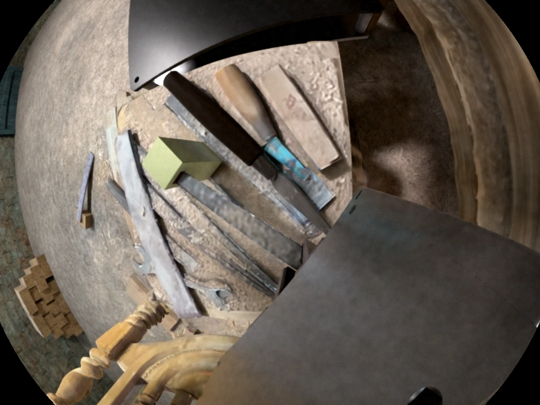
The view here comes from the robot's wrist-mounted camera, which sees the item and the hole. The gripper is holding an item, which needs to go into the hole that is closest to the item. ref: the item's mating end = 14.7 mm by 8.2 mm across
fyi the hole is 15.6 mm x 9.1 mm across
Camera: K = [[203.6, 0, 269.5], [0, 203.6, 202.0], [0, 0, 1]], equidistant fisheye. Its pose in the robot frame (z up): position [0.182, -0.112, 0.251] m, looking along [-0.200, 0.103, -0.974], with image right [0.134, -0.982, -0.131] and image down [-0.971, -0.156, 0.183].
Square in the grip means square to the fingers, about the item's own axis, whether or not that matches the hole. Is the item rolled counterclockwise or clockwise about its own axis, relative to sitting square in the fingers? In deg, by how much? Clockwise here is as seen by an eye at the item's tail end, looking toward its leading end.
Hard to tell from this view: somewhere between 18° clockwise and 12° counterclockwise. A closer look or another angle would help.
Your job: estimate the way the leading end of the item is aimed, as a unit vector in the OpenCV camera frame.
[-0.84, -0.54, 0.05]
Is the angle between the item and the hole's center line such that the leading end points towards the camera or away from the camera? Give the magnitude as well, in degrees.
7° away
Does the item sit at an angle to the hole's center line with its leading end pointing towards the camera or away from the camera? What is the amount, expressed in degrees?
7° away
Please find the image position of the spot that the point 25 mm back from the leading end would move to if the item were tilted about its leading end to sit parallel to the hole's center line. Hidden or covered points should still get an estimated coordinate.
(198, 196)
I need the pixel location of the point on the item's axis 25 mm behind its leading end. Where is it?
(201, 191)
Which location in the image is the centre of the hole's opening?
(178, 177)
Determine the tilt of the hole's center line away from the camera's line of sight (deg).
69
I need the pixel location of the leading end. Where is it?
(181, 177)
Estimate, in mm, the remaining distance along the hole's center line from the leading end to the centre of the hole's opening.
2.3 mm
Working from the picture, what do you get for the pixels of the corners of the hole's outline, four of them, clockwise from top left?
(180, 171), (185, 171), (177, 183), (172, 184)
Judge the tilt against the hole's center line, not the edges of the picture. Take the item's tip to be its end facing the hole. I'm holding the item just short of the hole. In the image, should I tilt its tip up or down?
Up
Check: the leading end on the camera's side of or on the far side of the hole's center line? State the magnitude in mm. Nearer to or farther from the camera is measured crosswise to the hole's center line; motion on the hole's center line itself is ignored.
Hard to tell from this view: somewhere between 5.0 mm to the camera's side and 6.0 mm to the far side. I'd look again from closer, or from another side.
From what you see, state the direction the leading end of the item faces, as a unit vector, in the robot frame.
[0.40, 0.92, -0.04]
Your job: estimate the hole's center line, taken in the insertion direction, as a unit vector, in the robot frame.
[0.58, 0.82, 0.00]
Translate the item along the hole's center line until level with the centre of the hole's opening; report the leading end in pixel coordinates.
(179, 176)
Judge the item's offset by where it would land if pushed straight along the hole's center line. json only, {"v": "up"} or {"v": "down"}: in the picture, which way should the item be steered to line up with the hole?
{"v": "down"}
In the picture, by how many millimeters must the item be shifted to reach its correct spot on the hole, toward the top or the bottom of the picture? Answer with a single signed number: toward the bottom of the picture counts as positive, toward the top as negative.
+1.6 mm
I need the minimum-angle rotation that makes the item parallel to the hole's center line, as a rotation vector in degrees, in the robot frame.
[2, -1, -12]
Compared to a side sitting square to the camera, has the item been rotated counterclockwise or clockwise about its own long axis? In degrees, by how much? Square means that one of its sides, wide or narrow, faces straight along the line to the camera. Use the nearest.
Can't tell exactly from this view: somewhere between 2° counterclockwise and 32° counterclockwise. I'd look again from closer, or from another side.
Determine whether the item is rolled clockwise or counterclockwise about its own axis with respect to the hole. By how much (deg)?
Can't tell exactly from this view: somewhere between 39° clockwise and 9° clockwise. I'd look again from closer, or from another side.
